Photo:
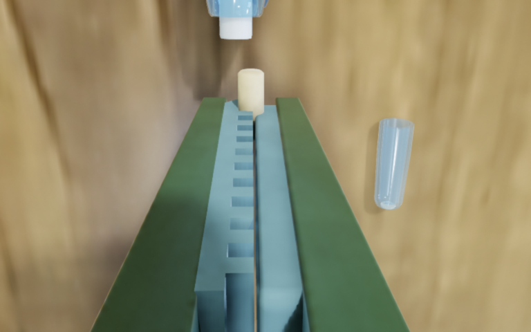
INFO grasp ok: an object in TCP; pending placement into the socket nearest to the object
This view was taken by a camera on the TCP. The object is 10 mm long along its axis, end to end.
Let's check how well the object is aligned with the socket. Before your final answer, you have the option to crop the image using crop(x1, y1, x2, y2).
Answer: crop(200, 20, 310, 130)
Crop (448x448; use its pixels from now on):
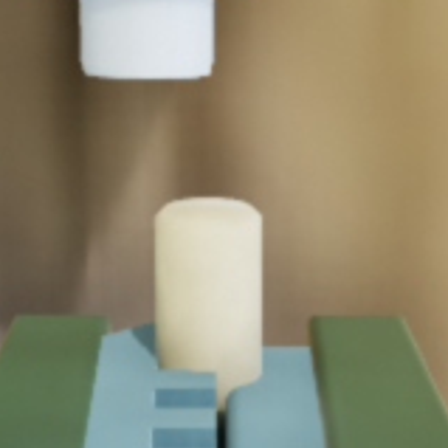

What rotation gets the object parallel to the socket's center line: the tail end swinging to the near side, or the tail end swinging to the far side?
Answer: Near side

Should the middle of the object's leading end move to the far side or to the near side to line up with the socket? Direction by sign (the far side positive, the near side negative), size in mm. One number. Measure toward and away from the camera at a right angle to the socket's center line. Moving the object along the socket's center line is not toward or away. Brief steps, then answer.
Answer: Leading end at [207, 208], socket at [147, 73]
Gap along the axis ≈ 4.3 mm
Pushed straight in, it lands at [207, 74]
Its miss has a component of 1.6 px to the near side
Scale that way ≈ 2.56 px/mm
Offset = 1.6 / 2.56 = 0.6 mm
So: +0.6
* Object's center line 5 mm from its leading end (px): [208, 352]
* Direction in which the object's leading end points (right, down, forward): [0.00, -0.91, -0.41]
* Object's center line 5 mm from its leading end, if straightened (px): [208, 357]
